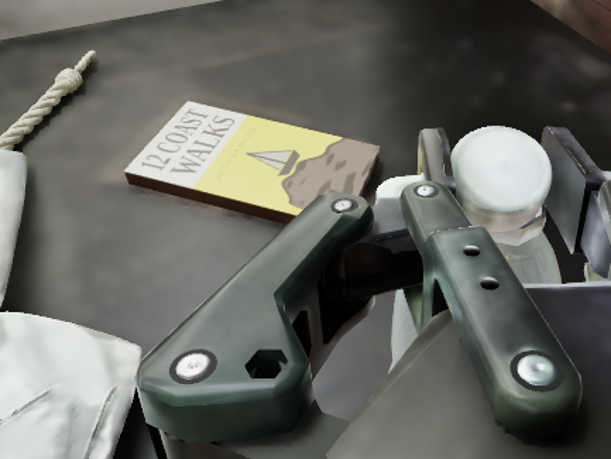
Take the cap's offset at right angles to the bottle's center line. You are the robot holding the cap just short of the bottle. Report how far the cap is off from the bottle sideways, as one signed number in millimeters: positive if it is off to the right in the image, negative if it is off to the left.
-5.2 mm

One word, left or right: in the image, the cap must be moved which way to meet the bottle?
right

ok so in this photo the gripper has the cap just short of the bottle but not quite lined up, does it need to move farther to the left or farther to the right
farther to the right

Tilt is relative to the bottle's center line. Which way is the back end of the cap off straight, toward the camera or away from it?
Toward the camera, by 16°.

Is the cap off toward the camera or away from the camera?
toward the camera

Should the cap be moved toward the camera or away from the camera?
away from the camera

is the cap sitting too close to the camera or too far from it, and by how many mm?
too close to the camera, 2.1 mm
